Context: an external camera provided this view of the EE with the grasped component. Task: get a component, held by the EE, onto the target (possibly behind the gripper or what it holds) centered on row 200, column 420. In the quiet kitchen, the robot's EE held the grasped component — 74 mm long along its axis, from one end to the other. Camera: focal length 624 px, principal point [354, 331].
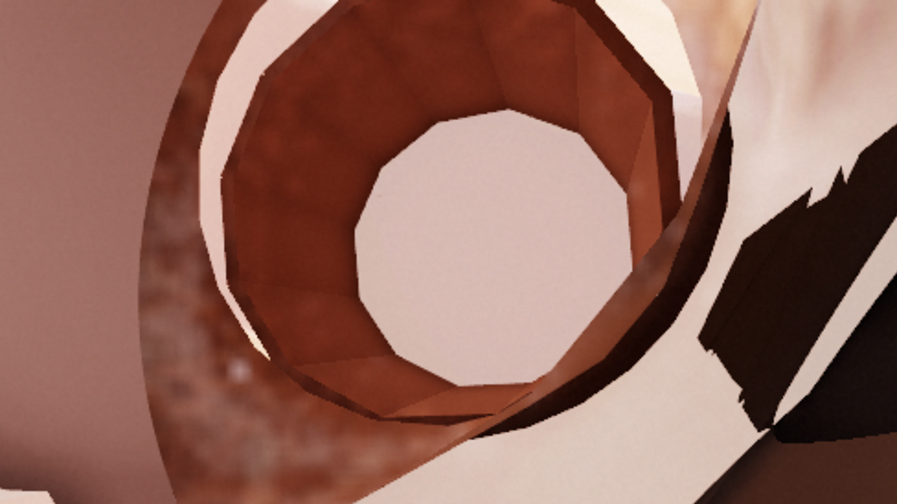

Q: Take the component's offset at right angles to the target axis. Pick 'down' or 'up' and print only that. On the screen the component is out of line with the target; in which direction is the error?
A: up

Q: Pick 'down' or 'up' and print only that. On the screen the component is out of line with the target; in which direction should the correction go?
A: down

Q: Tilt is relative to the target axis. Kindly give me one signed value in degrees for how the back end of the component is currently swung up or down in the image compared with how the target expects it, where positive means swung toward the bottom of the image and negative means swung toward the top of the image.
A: +2°

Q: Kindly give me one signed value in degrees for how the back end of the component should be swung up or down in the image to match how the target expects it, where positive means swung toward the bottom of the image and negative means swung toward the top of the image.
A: -2°

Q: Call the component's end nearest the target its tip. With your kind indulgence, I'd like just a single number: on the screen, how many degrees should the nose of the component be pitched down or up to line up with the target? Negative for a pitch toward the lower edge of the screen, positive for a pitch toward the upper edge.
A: -2°

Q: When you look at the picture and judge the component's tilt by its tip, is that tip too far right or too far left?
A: The tip is too far right.
